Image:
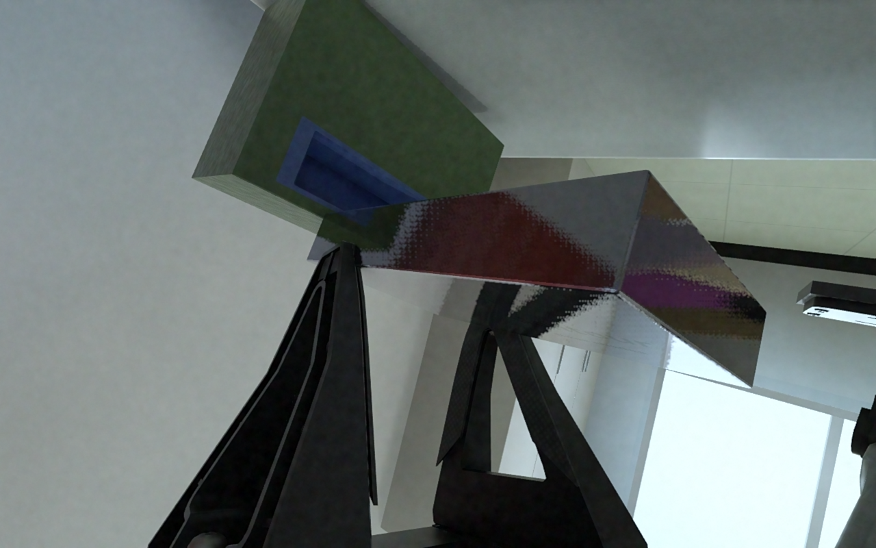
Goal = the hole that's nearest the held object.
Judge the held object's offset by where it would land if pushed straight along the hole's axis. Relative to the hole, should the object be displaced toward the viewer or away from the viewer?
Toward the viewer
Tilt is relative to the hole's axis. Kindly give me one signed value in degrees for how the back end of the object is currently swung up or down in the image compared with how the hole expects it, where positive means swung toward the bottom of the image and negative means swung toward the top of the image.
-4°
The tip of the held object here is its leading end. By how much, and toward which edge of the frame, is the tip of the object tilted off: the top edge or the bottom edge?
4° toward the bottom edge
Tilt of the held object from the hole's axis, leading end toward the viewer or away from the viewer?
away
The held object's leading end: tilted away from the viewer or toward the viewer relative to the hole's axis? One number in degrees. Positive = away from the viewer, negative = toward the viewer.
7
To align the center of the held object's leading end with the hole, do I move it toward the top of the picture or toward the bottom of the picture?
up
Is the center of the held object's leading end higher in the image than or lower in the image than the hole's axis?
lower
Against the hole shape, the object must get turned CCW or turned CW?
CCW
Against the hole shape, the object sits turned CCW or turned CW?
CW
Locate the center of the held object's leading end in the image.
(389, 270)
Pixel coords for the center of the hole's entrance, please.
(377, 200)
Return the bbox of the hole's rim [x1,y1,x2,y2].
[293, 129, 439, 253]
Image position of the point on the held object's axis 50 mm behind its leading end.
(488, 280)
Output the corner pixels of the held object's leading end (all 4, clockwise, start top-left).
(324, 212), (453, 277), (440, 316), (305, 260)
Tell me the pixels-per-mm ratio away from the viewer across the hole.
2.3
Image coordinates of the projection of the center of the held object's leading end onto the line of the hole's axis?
(391, 200)
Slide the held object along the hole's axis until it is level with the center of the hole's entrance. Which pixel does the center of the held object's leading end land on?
(375, 267)
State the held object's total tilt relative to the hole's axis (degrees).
8°
